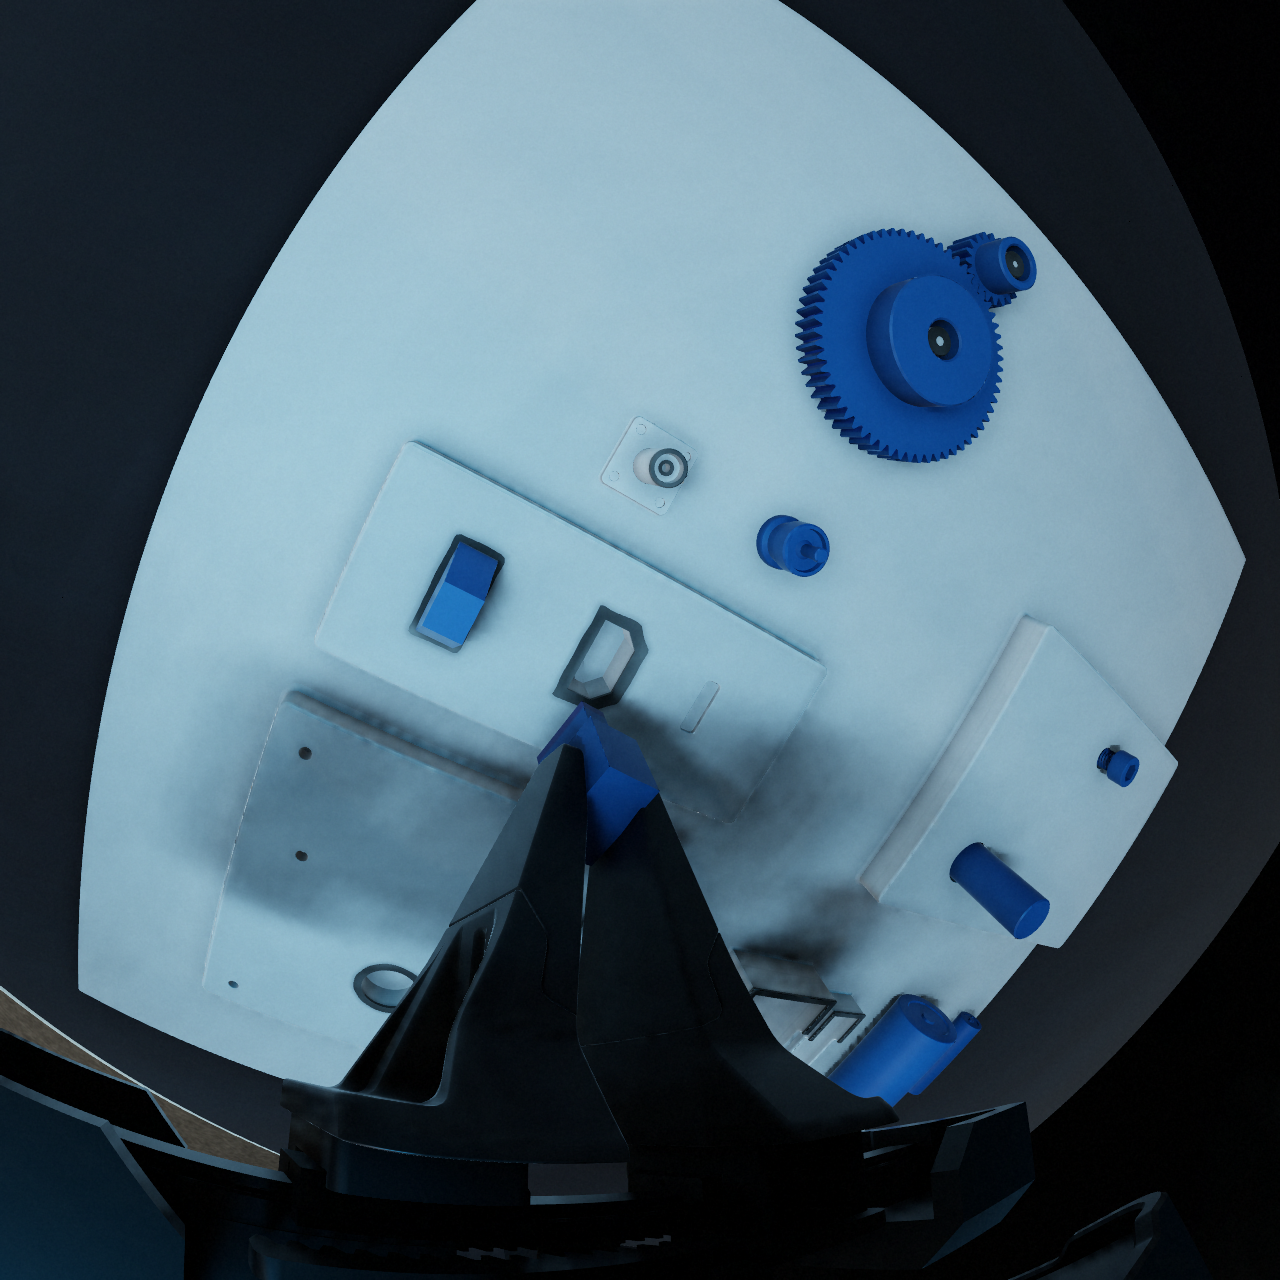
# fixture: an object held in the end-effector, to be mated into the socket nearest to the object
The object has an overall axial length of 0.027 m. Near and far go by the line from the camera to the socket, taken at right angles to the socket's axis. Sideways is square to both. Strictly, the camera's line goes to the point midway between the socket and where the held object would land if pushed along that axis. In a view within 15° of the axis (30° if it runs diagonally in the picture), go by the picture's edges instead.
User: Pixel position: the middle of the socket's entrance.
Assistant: (604, 664)
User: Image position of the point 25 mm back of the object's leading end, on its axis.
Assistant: (597, 813)
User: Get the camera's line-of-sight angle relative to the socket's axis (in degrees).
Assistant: 22°
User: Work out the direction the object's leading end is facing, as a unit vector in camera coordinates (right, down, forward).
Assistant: [-0.26, -0.43, 0.86]
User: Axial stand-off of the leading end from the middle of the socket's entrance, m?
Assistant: 0.0140 m
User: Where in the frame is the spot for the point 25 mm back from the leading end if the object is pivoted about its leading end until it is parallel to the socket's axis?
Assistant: (593, 796)
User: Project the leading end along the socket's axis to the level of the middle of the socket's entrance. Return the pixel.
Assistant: (564, 711)
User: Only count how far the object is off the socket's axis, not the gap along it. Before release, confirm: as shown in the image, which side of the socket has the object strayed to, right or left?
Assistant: Left
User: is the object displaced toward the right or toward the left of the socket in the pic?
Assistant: toward the left
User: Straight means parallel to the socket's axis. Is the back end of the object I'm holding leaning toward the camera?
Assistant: No.
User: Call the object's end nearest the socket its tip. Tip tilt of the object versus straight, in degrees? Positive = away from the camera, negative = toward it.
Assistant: -9°
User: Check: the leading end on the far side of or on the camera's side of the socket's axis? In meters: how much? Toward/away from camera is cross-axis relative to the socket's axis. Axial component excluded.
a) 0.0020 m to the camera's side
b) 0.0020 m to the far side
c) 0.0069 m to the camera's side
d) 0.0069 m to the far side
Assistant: d
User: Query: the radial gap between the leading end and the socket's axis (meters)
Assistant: 0.0147 m
